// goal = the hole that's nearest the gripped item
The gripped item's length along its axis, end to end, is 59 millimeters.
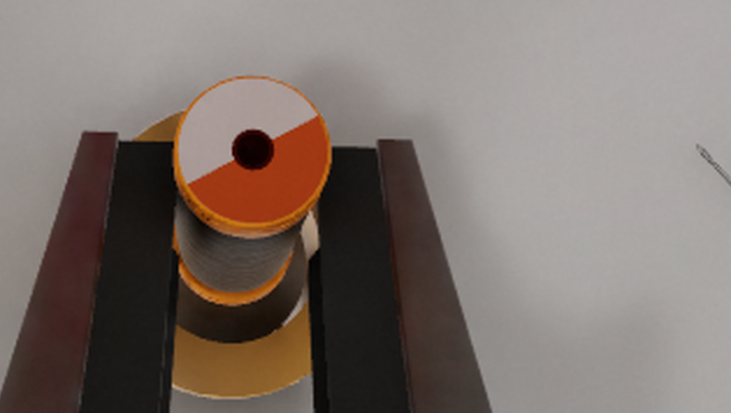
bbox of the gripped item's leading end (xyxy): [173, 189, 290, 305]
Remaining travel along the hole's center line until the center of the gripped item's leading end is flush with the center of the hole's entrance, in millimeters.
Hard to tell from nearly end-on: about 0 to 24 mm. A side view would settle it.
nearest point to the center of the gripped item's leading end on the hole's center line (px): (230, 246)
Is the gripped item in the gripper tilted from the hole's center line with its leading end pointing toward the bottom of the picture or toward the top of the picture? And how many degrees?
down, 5°
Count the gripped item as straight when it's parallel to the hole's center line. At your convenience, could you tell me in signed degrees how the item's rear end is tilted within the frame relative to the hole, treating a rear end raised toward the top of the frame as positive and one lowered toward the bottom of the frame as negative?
+5°
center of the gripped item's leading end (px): (232, 247)
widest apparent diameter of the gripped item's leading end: 118 px
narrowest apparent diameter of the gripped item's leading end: 115 px
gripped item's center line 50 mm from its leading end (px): (249, 167)
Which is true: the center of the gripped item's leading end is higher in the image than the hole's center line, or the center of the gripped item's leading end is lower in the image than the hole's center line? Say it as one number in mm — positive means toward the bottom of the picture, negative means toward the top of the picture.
0.0
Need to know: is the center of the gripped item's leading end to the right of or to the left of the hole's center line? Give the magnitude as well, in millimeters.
right, 0.3 mm
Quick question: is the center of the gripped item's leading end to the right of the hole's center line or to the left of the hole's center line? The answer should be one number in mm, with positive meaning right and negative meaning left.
0.3
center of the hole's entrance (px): (228, 249)
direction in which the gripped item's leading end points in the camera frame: [-0.05, 0.21, 0.98]
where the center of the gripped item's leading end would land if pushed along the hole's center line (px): (230, 249)
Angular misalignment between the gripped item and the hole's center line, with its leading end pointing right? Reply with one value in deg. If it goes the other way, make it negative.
1
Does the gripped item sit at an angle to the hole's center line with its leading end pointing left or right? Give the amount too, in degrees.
right, 1°
